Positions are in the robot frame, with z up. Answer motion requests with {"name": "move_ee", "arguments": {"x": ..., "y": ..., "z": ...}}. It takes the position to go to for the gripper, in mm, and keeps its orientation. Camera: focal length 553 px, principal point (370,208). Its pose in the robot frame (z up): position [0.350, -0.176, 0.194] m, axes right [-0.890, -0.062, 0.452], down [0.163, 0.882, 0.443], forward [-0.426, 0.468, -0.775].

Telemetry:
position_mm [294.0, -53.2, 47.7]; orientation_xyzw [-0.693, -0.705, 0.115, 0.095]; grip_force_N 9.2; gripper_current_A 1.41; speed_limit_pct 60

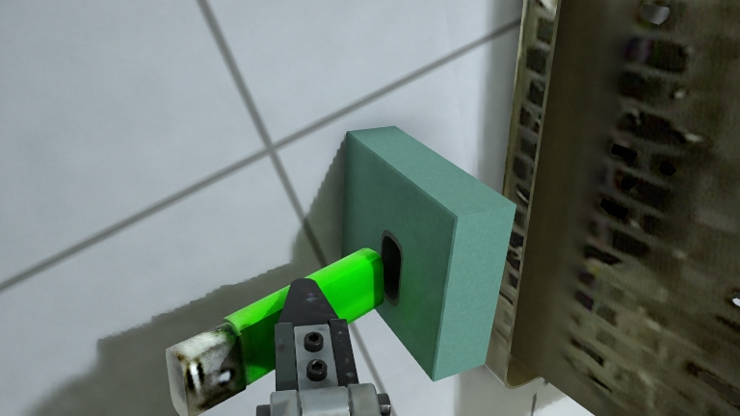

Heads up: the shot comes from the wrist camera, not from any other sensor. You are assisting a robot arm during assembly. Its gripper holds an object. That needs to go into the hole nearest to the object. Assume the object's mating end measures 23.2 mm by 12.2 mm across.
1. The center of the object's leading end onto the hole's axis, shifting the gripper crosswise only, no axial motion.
{"name": "move_ee", "arguments": {"x": 294.0, "y": -57.4, "z": 50.8}}
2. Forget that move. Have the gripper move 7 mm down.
{"name": "move_ee", "arguments": {"x": 294.0, "y": -53.2, "z": 40.7}}
